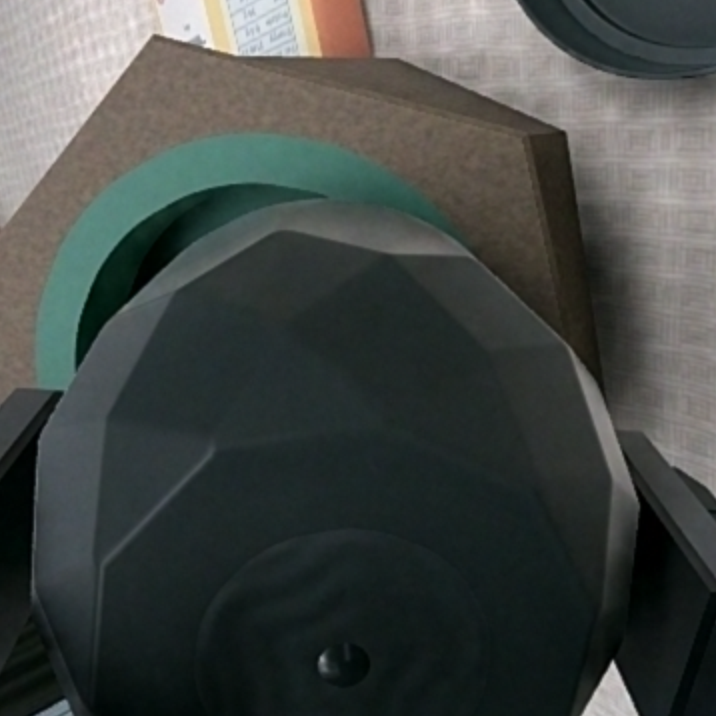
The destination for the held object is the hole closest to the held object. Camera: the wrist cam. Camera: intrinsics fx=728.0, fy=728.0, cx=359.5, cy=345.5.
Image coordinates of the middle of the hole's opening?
[263, 391]
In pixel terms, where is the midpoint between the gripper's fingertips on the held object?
[332, 461]
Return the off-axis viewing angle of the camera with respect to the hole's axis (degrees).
25
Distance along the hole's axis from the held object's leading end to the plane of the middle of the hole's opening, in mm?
11 mm
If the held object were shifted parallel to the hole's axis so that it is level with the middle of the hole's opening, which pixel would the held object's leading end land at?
[340, 394]
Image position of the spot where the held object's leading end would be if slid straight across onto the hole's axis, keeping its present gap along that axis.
[245, 410]
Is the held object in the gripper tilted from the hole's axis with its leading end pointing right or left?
Left
